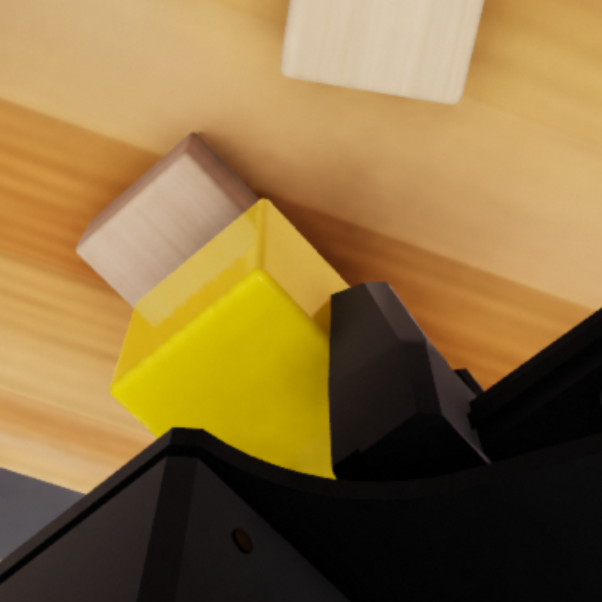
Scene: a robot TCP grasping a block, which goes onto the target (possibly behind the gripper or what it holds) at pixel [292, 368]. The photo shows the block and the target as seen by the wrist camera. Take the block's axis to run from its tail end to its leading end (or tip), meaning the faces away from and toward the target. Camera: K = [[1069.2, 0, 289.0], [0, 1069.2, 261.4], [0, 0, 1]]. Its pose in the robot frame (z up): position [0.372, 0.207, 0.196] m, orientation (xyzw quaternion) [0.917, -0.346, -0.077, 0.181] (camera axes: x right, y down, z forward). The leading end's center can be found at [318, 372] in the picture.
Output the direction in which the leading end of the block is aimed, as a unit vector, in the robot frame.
[0.00, 0.02, -1.00]
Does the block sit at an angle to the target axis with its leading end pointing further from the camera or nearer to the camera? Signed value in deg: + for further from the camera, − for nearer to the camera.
-0.5
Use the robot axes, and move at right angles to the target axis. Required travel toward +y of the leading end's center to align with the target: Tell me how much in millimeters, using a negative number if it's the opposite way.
-2.6
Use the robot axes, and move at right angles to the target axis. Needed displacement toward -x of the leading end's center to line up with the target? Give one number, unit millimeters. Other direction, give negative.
8.6
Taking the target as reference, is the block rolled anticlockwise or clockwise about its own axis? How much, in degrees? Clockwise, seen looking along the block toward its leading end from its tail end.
0.3 degrees clockwise
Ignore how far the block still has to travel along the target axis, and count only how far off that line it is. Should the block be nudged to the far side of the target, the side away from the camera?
Yes
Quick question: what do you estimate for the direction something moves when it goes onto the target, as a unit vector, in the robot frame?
[0.00, 0.00, -1.00]
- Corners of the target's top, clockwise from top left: [70, 251], [186, 149], [497, 476], [383, 554]
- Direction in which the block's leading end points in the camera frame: [0.00, -0.39, 0.92]
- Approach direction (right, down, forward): [0.02, -0.38, 0.92]
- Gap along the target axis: 15.7 mm
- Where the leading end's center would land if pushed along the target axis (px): [317, 332]
